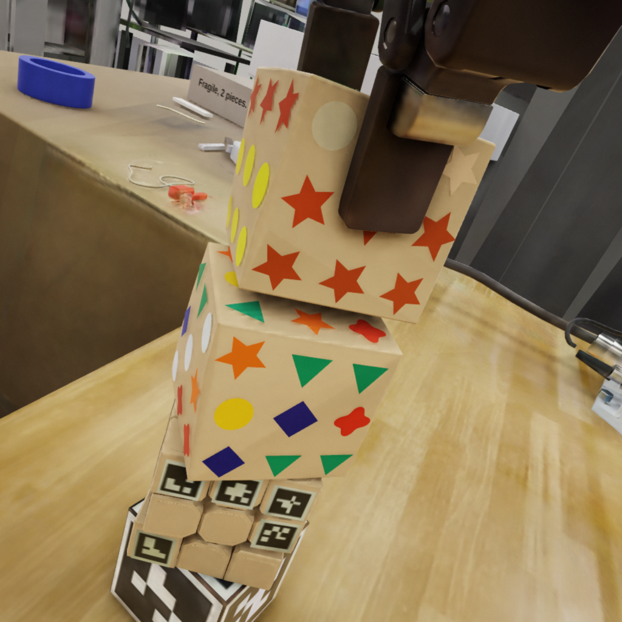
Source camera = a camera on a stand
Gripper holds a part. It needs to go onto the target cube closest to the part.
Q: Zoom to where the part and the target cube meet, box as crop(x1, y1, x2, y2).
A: crop(140, 100, 490, 450)
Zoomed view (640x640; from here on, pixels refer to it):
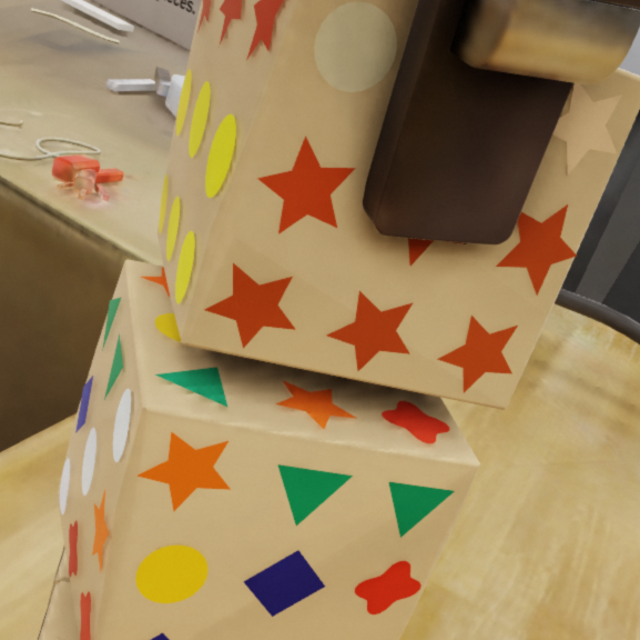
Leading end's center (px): (313, 318)
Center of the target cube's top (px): (291, 347)
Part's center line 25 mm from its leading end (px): (357, 186)
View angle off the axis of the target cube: 66.1°
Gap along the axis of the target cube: 4.8 mm
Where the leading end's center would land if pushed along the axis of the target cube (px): (305, 341)
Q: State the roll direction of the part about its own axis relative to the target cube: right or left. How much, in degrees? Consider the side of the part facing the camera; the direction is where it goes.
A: 1.1° left
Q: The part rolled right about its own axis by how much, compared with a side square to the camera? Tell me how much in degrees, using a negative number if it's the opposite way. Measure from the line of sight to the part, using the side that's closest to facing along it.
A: 19.0
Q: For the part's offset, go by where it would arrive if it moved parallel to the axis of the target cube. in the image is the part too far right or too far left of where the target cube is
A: too far right
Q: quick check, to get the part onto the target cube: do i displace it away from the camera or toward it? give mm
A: toward the camera, 4.9 mm
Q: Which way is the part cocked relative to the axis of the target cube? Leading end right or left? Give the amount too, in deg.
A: 1.1° right
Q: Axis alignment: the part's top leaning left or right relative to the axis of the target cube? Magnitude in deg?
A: 1.1° left
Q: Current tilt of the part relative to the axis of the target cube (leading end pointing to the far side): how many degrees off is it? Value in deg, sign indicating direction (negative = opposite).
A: -4.4
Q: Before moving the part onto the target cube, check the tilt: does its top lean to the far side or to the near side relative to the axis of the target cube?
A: Far side
